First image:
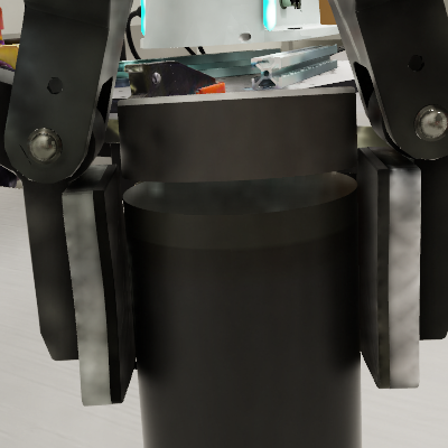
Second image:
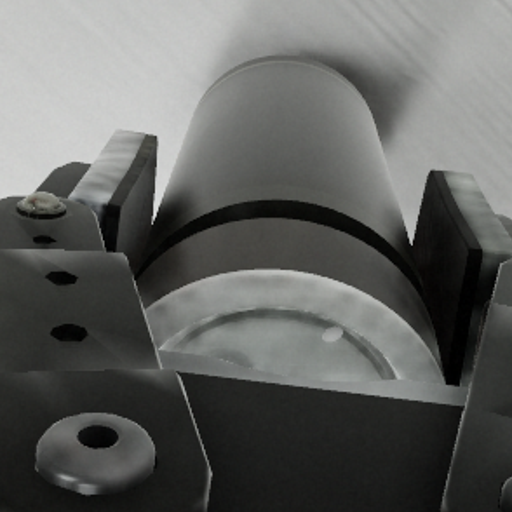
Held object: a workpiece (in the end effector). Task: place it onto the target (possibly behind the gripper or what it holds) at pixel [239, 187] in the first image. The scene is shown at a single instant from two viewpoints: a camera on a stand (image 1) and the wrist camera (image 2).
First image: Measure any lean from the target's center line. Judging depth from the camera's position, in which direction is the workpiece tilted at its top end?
Away from the camera's position
